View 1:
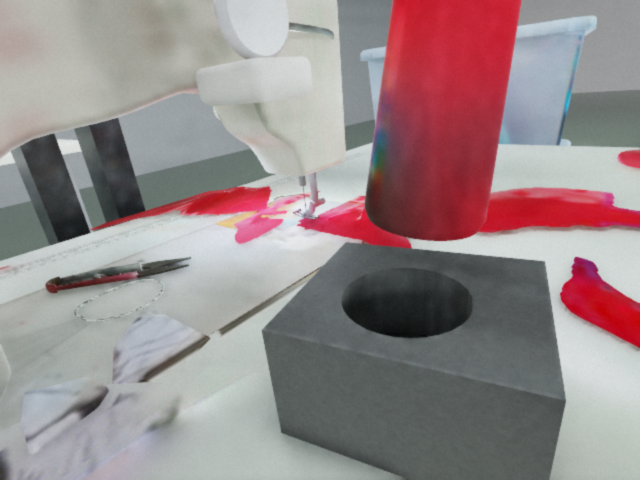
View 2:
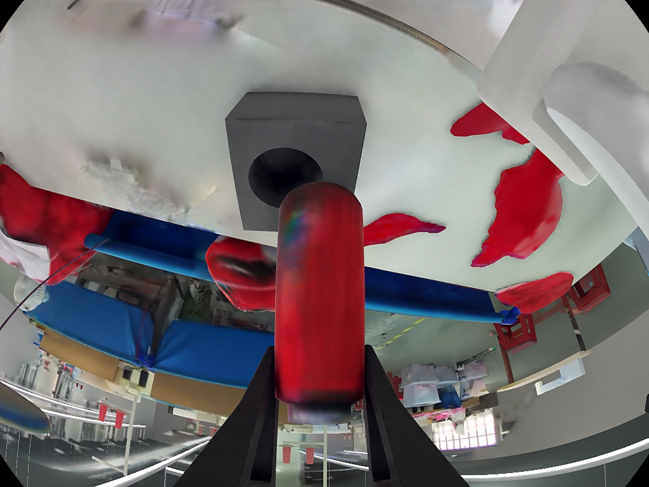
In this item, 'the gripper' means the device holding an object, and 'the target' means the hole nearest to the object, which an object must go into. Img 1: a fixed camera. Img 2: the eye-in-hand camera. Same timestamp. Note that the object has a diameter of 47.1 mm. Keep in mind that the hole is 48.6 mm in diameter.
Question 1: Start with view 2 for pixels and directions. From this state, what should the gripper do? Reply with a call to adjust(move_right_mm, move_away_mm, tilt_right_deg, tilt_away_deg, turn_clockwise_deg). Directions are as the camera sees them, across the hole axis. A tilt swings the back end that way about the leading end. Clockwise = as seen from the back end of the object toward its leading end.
adjust(-23.2, -0.1, -1, -7, 0)
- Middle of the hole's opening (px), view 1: (405, 297)
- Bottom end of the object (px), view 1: (421, 217)
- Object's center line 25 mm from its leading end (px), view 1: (431, 156)
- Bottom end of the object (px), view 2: (321, 209)
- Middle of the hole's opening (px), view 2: (285, 180)
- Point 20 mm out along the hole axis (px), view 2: (281, 201)
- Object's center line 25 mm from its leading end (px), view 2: (320, 246)
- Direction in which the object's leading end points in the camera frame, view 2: [0.00, -0.83, 0.55]
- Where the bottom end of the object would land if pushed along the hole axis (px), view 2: (321, 184)
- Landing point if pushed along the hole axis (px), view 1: (421, 270)
